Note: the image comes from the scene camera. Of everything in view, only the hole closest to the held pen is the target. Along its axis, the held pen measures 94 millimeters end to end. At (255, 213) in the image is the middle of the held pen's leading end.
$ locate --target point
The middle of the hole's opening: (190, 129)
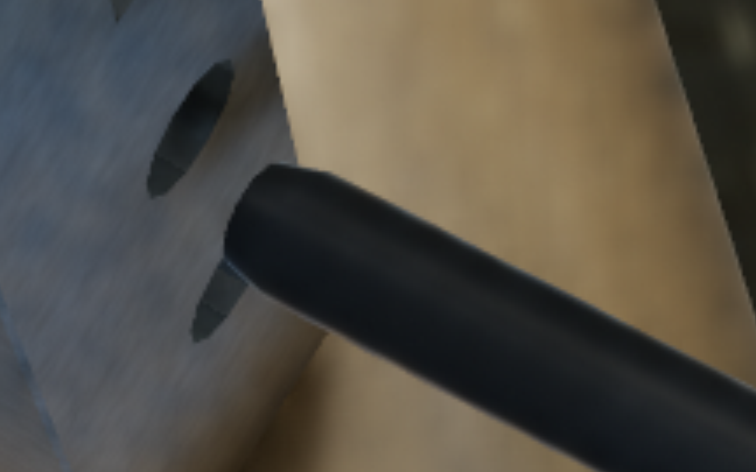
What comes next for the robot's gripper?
Tilt the held pen's rear end 2° toward the bottom of the picture and 7° to the far side, pivoting on its leading end. Move the held pen 3.2 mm toward the top of the picture and 3.6 mm to the far side. Then slide it straight in.
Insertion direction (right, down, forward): [-0.82, -0.46, 0.34]
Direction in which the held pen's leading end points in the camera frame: [-0.80, -0.40, 0.45]
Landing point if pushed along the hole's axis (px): (159, 158)
